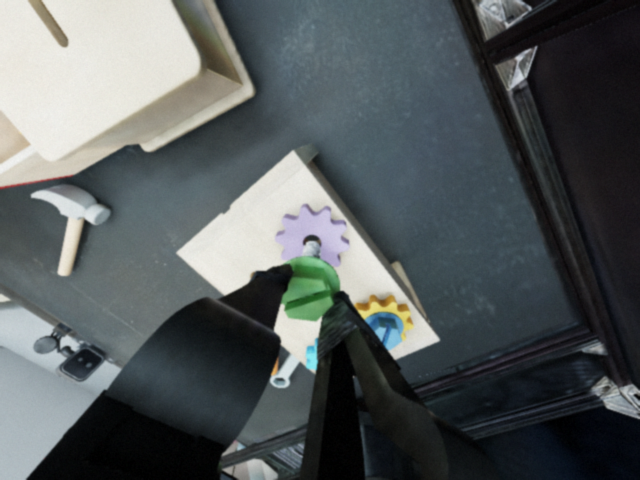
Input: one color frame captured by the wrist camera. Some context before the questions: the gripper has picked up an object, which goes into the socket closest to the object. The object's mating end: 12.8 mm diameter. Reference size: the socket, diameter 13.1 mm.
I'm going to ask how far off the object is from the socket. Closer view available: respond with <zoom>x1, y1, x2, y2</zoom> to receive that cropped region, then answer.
<zoom>250, 190, 350, 290</zoom>
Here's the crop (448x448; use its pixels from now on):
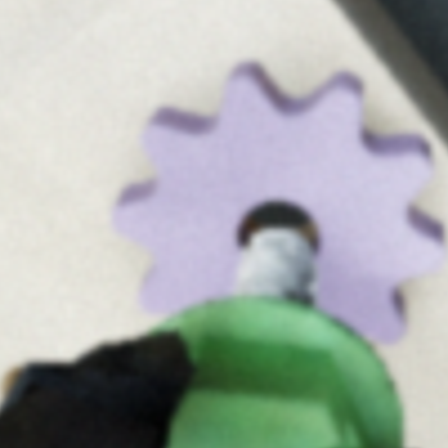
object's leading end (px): (278, 258)
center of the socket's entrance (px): (278, 239)
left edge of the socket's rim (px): (237, 231)
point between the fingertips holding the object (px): (255, 433)
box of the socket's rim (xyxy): [237, 201, 320, 275]
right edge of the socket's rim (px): (319, 246)
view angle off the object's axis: 24°
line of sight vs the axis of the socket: 27°
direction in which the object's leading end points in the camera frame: [0.03, -0.38, 0.93]
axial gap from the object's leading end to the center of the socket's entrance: 2 mm
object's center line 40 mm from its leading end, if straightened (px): (250, 409)
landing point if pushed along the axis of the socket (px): (279, 252)
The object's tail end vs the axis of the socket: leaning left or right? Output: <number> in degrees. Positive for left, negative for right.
-1
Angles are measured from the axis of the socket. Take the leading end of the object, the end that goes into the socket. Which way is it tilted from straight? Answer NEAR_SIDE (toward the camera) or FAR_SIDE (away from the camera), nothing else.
FAR_SIDE
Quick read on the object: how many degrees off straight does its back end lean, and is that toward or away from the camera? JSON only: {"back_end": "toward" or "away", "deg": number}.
{"back_end": "toward", "deg": 4}
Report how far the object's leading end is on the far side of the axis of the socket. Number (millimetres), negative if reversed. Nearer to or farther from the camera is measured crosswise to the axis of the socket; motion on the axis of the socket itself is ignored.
2
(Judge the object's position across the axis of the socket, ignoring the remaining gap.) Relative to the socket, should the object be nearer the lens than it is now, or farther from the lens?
Nearer
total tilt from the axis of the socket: 4°
